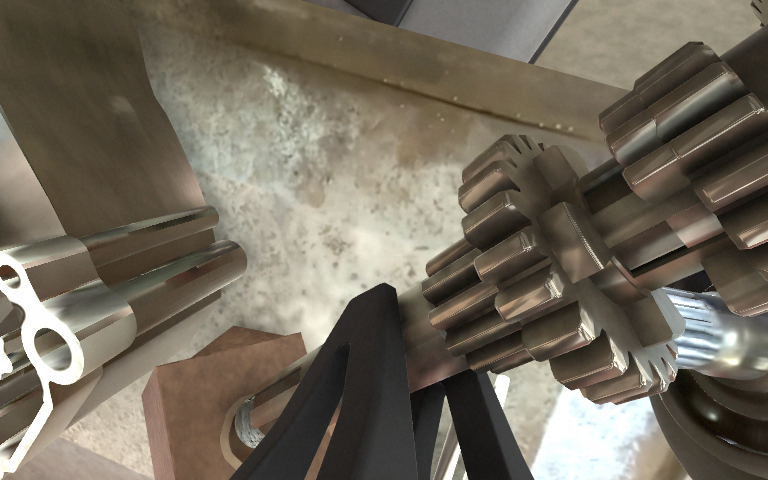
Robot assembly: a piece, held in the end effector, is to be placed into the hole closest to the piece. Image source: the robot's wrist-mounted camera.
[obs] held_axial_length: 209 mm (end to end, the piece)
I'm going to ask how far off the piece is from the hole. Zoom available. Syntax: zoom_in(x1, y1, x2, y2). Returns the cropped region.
zoom_in(190, 340, 330, 480)
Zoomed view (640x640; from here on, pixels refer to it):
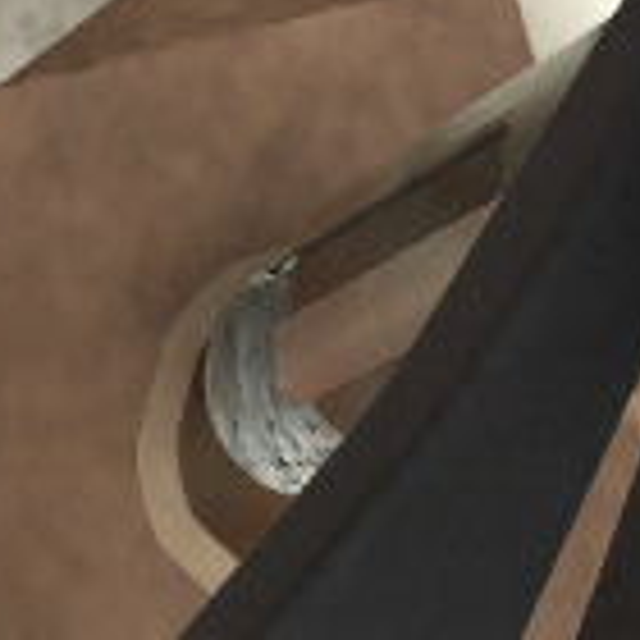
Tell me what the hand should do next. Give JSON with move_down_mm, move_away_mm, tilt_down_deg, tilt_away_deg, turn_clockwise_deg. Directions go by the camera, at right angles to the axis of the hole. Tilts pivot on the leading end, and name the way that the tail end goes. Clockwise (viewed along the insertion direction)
{"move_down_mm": 3.7, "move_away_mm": 1.1, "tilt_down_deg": 1, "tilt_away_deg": -11, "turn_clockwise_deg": 0}
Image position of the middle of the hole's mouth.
(328, 423)
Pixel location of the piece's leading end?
(307, 376)
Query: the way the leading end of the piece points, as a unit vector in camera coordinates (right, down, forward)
[-0.63, 0.49, 0.61]
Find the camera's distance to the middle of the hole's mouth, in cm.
17.2 cm
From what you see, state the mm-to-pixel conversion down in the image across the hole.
13.8
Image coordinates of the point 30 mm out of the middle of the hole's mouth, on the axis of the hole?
(465, 365)
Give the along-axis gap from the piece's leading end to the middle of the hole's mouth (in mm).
2.2 mm
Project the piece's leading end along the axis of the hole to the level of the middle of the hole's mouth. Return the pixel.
(298, 380)
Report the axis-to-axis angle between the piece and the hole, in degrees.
11°
